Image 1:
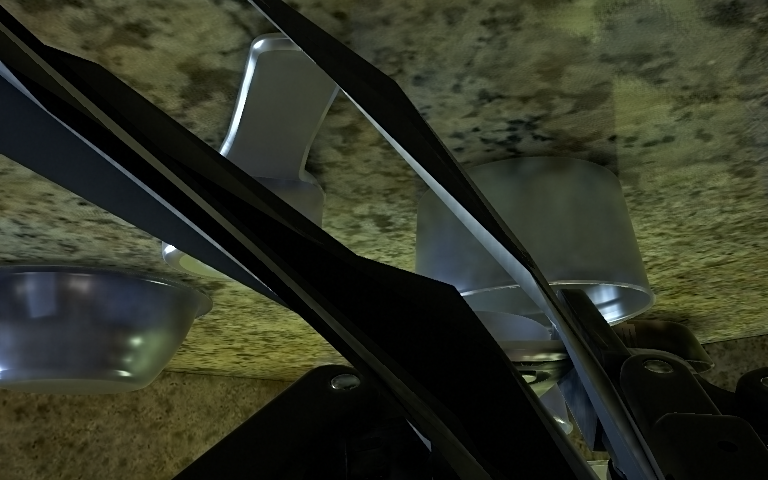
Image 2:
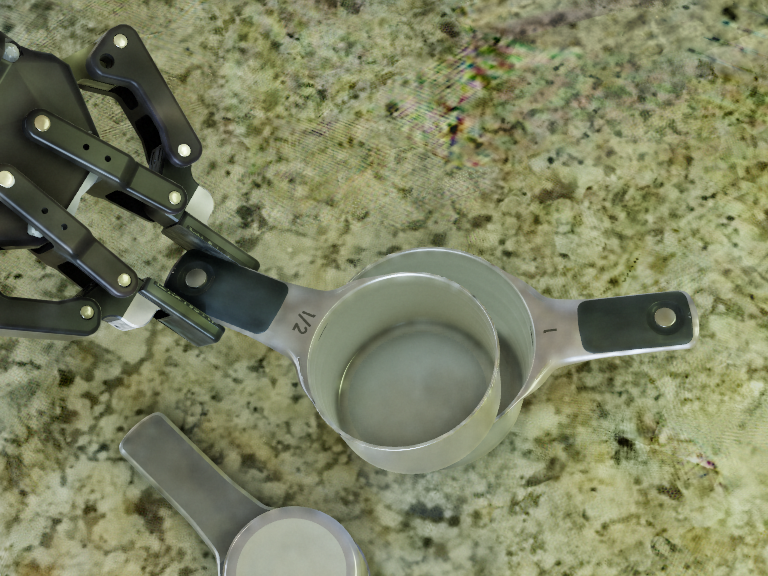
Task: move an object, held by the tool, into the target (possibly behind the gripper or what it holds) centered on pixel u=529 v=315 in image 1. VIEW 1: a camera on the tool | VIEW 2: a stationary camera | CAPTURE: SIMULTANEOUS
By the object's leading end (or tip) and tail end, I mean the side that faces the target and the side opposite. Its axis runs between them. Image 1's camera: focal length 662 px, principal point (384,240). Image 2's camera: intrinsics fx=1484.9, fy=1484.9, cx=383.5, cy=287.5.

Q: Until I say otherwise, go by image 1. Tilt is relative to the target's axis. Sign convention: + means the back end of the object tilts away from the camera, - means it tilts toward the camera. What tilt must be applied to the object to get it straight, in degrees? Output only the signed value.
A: +7.0
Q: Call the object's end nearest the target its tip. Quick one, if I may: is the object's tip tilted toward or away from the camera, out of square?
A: Away
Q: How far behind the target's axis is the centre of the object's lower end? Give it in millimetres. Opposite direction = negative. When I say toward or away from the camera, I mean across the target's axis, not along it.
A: 3
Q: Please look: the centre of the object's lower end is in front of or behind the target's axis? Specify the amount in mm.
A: 3 mm behind
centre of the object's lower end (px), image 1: (459,339)
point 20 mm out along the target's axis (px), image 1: (536,370)
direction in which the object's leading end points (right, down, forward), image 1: [-0.01, -0.90, 0.44]
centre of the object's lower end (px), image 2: (417,396)
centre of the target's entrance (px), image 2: (428,341)
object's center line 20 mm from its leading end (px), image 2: (408,374)
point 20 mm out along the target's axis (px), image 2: (426,320)
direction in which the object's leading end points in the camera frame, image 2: [0.19, 0.47, 0.86]
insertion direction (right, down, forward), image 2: [0.07, 0.45, 0.89]
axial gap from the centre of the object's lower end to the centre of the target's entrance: 6 mm
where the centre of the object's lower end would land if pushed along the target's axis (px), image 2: (418,402)
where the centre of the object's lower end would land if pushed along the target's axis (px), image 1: (458,322)
